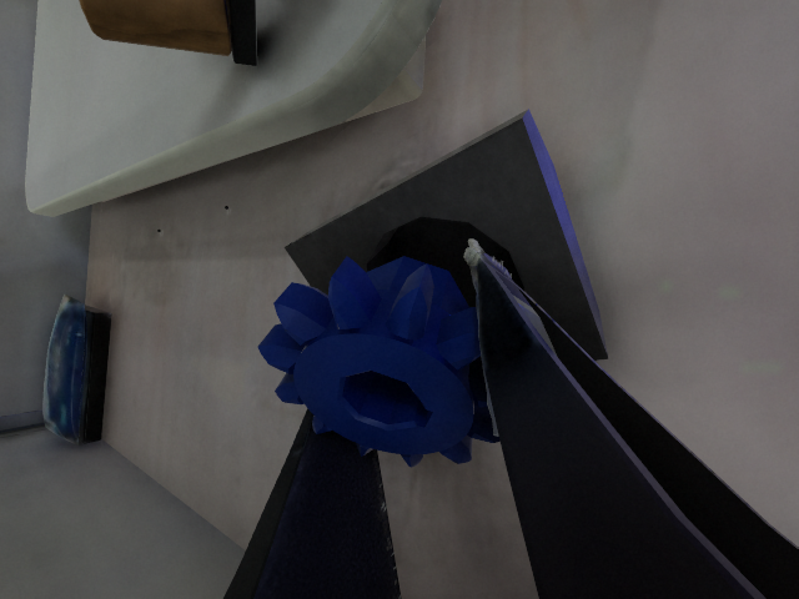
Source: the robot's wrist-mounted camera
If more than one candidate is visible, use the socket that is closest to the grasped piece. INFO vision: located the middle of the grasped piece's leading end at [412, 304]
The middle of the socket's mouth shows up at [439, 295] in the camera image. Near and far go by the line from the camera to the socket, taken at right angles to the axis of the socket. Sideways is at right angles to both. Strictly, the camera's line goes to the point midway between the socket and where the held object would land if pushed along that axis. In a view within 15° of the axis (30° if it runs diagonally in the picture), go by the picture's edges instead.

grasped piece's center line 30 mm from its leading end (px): [379, 402]
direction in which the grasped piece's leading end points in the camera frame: [0.23, -0.59, 0.78]
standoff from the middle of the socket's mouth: 13 mm
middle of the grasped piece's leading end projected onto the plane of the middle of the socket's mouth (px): [427, 280]

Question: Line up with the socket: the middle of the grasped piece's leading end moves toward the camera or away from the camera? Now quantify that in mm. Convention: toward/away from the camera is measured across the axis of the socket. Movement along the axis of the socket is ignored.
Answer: away, 2 mm

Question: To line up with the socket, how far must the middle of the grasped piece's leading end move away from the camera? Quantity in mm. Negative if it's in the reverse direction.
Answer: 2

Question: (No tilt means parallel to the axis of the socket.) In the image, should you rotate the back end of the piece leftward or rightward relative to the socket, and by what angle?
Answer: Leftward, 8°

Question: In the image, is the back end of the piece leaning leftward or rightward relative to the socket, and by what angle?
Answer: Rightward, 8°

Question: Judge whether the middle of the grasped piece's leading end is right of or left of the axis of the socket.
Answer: left
